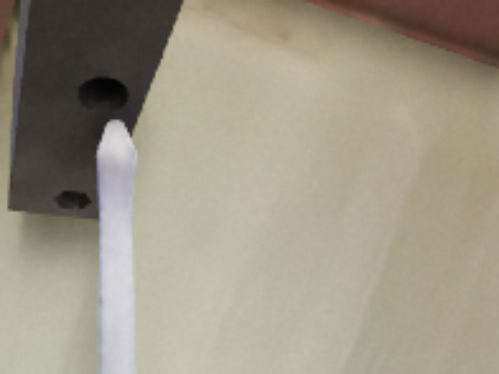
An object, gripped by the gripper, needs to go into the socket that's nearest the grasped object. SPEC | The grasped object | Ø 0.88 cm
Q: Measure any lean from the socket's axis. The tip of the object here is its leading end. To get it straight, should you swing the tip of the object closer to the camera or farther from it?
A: closer

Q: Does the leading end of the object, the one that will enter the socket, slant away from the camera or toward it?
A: away

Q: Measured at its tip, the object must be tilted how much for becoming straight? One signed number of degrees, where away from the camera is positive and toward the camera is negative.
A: -4°

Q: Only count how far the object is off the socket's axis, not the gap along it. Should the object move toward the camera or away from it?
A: toward

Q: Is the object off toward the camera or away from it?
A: away

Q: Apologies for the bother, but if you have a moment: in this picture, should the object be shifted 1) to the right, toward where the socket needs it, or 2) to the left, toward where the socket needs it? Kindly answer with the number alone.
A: 2
